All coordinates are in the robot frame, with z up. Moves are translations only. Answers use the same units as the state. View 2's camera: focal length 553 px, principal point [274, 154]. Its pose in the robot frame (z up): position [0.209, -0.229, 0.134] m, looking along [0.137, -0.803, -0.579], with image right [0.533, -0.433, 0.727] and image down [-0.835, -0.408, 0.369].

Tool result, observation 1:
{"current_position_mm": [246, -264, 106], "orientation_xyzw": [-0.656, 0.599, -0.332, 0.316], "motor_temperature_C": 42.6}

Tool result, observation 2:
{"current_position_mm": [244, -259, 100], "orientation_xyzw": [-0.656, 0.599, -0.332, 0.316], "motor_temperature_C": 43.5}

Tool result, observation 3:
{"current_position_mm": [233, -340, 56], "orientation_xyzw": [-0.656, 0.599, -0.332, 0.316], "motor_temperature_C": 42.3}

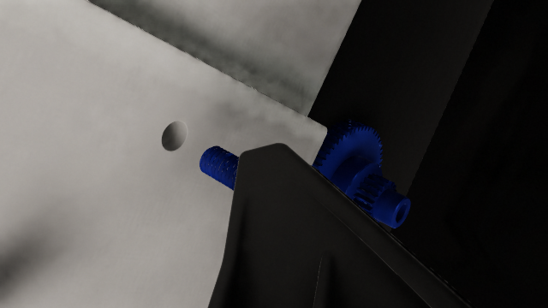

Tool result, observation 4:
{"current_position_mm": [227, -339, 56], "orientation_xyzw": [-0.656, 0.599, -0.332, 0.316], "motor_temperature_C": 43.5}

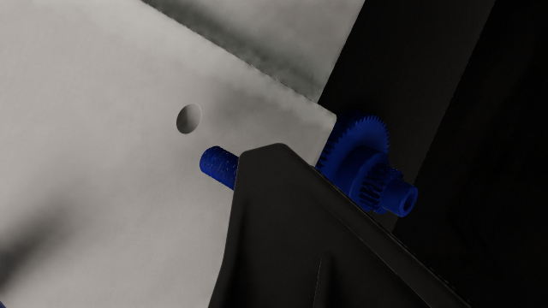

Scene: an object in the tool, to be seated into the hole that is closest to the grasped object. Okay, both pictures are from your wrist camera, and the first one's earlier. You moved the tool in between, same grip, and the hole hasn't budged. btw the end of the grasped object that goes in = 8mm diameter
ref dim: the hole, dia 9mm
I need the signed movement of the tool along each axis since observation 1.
[-19, -75, -50]

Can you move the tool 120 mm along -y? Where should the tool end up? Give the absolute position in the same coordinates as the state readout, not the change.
[227, -459, 56]
